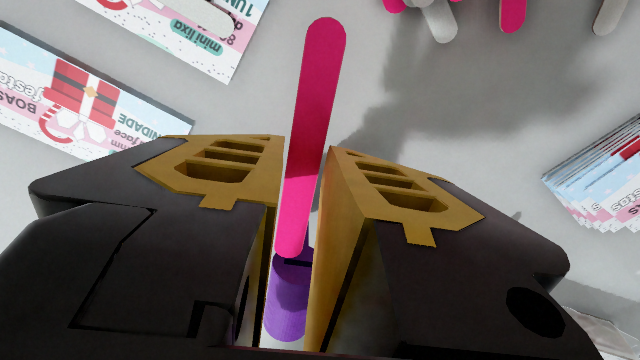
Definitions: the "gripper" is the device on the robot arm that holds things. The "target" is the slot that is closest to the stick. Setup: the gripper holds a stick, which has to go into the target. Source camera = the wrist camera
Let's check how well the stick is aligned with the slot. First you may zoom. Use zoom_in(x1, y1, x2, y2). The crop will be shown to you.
zoom_in(230, 190, 350, 310)
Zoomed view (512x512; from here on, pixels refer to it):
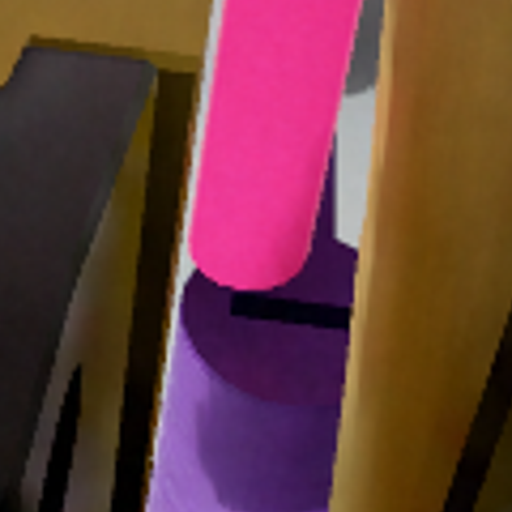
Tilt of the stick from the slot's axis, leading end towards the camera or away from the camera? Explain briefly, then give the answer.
If it were straight, the stick would be seen about 42° from end-on
It's seen about 44° from end-on
Its rear end leans 44 - 42 = 2° away from the camera, so its leading end points towards the camera
So: Towards
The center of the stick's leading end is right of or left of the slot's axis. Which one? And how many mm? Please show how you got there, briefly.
Leading end at (241, 284), slot at (296, 312)
Gap along the axis ≈ 6.9 mm
Pushed straight in, it lands at (230, 338)
Its miss has a component of 58.7 px left
Scale that way ≈ 11.23 px/mm
Offset = 58.7 / 11.23 = 5.2 mm
So: 5.2 mm left
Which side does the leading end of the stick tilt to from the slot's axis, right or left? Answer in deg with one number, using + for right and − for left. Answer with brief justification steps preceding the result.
Leading end at (241, 284)
20 mm back along its center line: (273, 104)
If it were straight, that would be at (274, 109)
The difference has a component of 2.2 px left
At about 12.86 px/mm, that's 2.2 / 12.86 = 0.2 mm
Its rear end leans asin(0.2 / 20) = 1° that way, so its leading end points right
So: 1
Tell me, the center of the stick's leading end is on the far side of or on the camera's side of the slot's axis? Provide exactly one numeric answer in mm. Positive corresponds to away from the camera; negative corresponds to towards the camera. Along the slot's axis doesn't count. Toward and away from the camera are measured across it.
-4.4
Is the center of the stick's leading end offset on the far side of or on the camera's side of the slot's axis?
Camera's side
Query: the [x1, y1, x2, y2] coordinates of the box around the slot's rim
[230, 292, 360, 332]
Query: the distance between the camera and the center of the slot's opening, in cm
13.9 cm
